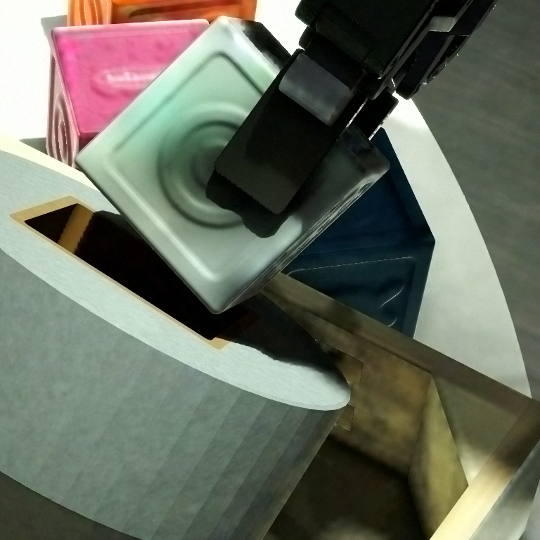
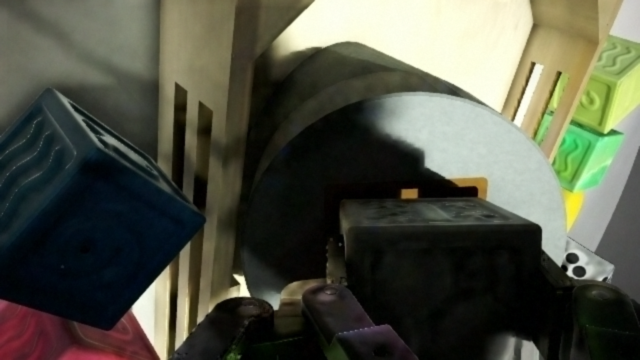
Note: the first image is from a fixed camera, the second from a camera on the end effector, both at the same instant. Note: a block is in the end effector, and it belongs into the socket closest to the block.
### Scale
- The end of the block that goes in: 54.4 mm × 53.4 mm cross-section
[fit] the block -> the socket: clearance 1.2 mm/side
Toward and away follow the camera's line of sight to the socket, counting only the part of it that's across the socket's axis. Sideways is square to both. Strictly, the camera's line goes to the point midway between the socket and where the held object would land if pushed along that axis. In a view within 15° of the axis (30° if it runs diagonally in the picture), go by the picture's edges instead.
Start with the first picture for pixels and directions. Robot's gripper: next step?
Tilt the block's rear end 15° left, pivoting on its leading end. Then slide it straight in.
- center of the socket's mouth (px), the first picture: (140, 268)
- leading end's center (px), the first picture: (164, 232)
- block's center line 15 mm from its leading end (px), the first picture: (205, 193)
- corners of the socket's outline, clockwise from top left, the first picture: (22, 221), (78, 202), (249, 311), (210, 341)
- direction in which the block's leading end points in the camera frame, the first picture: [-0.72, 0.67, 0.18]
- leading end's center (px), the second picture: (410, 268)
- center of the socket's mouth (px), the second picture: (404, 254)
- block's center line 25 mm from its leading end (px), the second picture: (423, 290)
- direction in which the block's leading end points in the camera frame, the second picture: [0.01, -0.11, 0.99]
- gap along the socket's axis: 11.8 mm
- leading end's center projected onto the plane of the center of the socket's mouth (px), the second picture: (404, 253)
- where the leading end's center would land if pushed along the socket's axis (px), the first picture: (142, 269)
